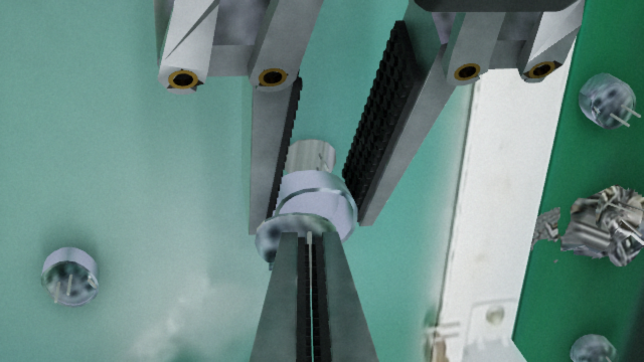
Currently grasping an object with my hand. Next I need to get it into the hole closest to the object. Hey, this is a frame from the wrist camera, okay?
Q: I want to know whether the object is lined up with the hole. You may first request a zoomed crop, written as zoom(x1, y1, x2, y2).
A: zoom(140, 110, 380, 350)
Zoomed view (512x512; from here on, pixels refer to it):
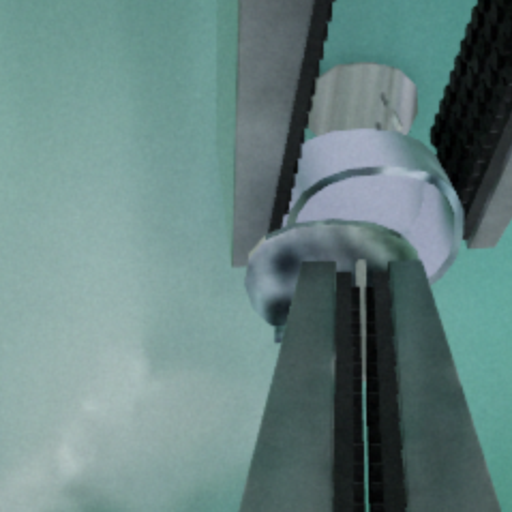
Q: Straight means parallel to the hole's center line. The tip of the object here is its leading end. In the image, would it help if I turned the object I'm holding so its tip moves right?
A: No
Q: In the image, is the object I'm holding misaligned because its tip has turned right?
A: Yes
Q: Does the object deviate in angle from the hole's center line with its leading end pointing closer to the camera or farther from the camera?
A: Closer
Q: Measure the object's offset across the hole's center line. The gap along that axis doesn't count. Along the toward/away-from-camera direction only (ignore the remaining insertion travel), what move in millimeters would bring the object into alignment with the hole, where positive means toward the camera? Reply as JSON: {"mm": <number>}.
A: {"mm": -5.0}
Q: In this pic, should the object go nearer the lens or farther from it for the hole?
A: Farther
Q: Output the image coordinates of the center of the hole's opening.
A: (374, 235)
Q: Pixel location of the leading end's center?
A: (334, 277)
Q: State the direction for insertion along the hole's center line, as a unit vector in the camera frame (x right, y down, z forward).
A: [-0.22, -0.45, 0.87]
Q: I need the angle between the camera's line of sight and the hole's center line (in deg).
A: 33°
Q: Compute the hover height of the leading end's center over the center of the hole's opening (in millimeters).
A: 13.8 mm
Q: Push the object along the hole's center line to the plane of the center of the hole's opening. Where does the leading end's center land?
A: (316, 226)
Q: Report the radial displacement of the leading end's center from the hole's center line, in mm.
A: 9.0 mm
